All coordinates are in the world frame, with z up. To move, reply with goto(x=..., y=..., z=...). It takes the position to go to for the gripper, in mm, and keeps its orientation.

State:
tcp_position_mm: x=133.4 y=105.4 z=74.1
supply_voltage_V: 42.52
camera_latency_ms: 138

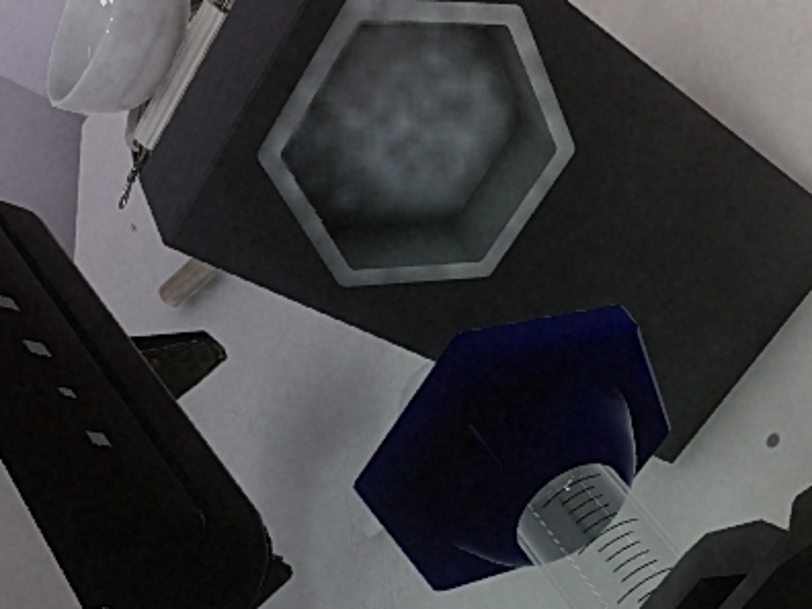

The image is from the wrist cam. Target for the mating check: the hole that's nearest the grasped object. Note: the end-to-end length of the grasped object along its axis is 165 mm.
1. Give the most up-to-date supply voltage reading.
42.52 V

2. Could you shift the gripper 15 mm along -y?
goto(x=133.4, y=90.4, z=74.1)
